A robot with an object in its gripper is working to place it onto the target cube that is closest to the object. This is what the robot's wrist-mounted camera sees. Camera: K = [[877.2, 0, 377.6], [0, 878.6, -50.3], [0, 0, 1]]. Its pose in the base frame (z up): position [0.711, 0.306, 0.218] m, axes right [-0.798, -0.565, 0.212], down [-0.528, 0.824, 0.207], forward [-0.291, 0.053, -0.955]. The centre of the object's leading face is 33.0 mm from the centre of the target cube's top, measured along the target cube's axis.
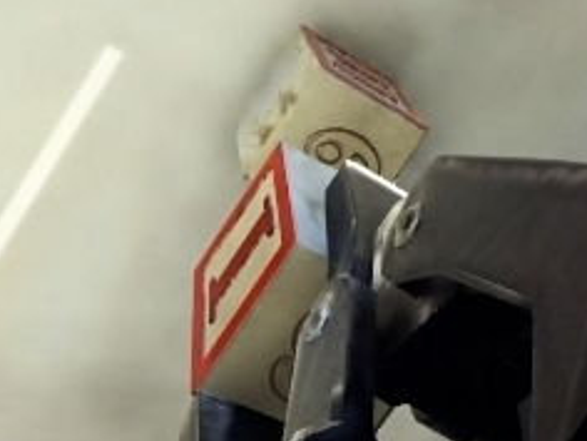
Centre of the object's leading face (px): (307, 239)
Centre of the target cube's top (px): (339, 154)
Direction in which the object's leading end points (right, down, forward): [-0.19, -0.28, 0.94]
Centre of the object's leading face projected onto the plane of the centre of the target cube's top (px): (287, 160)

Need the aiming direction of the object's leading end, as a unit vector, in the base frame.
[0.03, -0.07, -1.00]

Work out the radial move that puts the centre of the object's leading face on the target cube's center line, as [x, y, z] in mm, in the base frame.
[-9.2, -6.9, 0.0]

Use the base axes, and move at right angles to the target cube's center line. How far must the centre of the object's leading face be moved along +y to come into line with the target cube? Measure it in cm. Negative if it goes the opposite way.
-0.69

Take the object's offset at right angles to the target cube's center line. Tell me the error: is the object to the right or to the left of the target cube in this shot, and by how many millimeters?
To the left, 11.1 millimeters

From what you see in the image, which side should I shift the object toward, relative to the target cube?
The right

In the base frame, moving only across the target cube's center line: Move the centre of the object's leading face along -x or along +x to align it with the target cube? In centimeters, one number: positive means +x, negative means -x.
-0.92

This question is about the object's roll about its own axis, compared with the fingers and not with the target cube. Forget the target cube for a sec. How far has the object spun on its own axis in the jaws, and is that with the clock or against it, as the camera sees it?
2 degrees with the clock

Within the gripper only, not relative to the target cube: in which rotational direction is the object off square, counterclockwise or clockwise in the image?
Clockwise

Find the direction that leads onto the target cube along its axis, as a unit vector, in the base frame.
[0.00, 0.00, -1.00]
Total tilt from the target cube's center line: 5°
